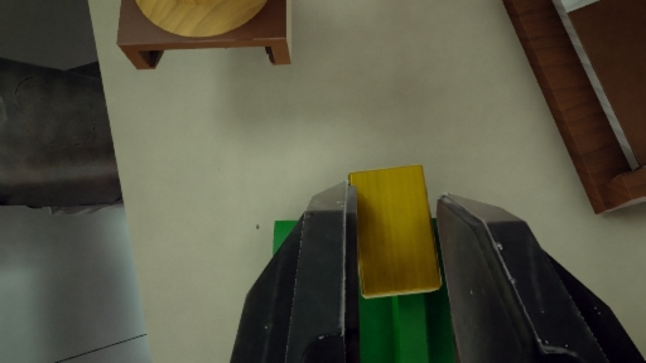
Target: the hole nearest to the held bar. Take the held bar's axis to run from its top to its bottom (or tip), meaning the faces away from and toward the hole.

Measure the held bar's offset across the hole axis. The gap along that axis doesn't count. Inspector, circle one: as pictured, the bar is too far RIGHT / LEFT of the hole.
Right
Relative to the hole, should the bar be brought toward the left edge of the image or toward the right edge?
It should be brought toward the left edge.
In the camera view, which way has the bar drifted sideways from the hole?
To the right
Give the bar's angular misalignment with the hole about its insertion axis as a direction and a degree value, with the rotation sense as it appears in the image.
anticlockwise 5 deg
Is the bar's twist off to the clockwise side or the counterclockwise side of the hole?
counterclockwise
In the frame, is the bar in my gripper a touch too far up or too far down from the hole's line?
up
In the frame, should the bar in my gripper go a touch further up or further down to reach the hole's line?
down
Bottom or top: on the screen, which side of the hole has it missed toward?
top
